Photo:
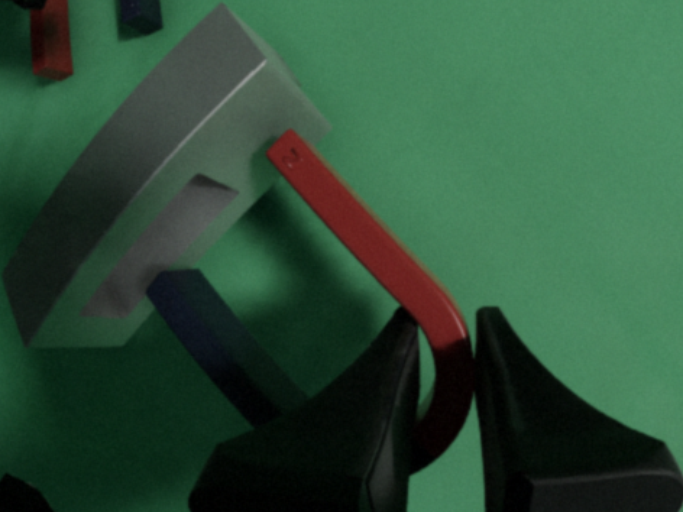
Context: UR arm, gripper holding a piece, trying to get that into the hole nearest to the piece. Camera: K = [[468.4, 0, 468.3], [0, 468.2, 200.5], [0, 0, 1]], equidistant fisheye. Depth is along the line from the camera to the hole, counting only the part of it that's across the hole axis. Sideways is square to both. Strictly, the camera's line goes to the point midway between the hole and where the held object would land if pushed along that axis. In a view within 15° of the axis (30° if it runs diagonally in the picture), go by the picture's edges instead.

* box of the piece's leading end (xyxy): [141, 126, 313, 290]
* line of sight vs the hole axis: 59 degrees
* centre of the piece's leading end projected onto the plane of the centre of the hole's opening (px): (212, 194)

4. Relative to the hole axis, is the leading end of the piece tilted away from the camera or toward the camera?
toward

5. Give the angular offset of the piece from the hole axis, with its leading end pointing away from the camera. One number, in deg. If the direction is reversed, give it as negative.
-8
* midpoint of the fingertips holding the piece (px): (446, 341)

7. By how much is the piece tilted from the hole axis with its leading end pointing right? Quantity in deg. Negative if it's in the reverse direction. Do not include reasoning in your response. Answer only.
-6

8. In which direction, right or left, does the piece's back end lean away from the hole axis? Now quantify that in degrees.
right, 6 degrees
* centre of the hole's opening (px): (154, 254)

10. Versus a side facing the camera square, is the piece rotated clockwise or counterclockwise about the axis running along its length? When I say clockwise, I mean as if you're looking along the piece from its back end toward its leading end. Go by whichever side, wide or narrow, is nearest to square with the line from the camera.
counterclockwise
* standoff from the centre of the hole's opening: 8 mm
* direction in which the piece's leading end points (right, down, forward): [-0.70, -0.71, 0.05]
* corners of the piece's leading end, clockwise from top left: (289, 126), (313, 144), (181, 286), (141, 290)

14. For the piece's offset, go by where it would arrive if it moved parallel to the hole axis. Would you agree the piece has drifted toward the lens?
Yes

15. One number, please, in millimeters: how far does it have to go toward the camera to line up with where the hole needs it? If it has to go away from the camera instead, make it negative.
-11 mm
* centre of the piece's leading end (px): (225, 215)
